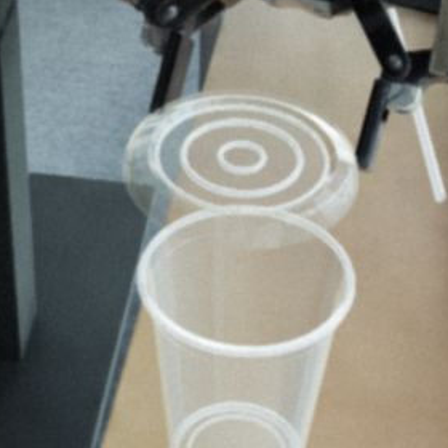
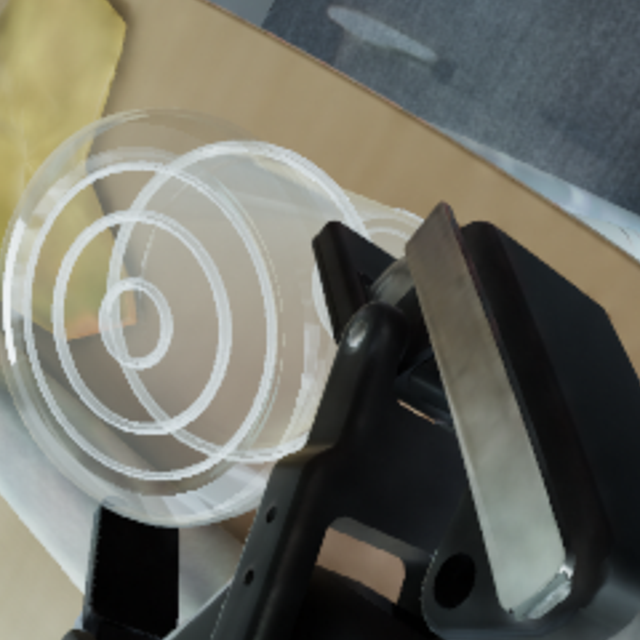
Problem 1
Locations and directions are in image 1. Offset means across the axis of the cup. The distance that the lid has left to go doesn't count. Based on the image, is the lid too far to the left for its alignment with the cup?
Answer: Yes
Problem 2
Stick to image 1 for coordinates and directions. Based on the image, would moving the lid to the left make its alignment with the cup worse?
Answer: Yes
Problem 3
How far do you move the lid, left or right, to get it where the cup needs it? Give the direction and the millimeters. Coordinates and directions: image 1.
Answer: 4.6 mm right
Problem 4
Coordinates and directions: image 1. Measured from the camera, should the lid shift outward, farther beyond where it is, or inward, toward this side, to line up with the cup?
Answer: Inward
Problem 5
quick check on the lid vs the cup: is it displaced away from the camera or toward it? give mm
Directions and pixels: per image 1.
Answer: away from the camera, 10.3 mm
